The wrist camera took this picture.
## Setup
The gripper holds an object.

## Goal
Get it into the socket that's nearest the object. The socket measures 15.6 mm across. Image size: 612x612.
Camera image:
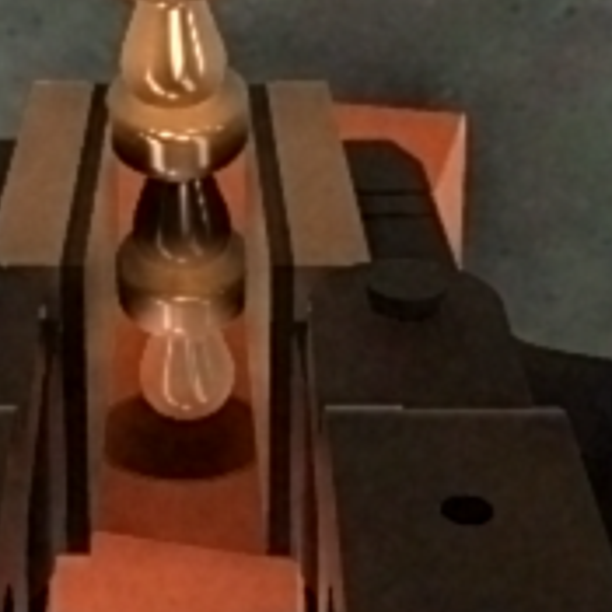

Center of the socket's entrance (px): (183, 433)
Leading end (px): (187, 396)
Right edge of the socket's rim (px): (269, 432)
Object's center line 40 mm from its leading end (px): (174, 16)
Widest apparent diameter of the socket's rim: 170 px
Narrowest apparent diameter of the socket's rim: 90 px
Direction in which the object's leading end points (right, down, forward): [0.02, 0.85, 0.52]
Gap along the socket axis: 5.9 mm
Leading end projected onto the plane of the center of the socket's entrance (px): (188, 454)
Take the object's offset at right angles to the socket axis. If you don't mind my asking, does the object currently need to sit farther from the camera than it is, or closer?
farther
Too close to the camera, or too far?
Too close.
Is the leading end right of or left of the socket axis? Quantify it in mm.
Right, 0.4 mm
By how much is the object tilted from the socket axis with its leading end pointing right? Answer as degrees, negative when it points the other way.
1
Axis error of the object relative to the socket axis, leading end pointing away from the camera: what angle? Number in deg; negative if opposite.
14
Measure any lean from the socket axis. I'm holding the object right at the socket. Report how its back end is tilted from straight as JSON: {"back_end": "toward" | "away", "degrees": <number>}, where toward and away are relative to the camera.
{"back_end": "toward", "degrees": 14}
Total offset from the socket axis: 3.7 mm
